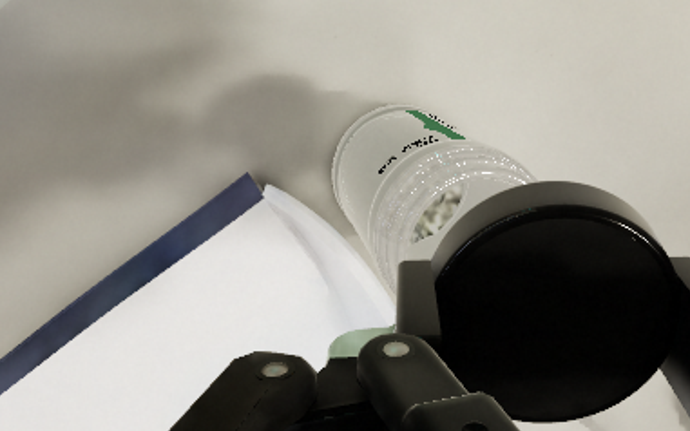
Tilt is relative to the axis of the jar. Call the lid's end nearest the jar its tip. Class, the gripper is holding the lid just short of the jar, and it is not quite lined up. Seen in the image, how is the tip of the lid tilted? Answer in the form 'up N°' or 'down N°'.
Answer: up 8°

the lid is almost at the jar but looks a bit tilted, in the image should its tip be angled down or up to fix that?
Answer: its tip should be angled down.

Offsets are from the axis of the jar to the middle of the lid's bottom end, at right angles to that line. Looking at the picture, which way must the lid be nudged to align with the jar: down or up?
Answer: Down

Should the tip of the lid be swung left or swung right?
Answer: It should be swung left.

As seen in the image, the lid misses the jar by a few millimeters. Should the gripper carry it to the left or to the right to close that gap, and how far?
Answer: To the left, 3.5 mm

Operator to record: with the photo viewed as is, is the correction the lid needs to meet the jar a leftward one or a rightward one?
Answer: Leftward

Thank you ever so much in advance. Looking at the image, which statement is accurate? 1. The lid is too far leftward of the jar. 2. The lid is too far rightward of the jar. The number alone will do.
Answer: 2
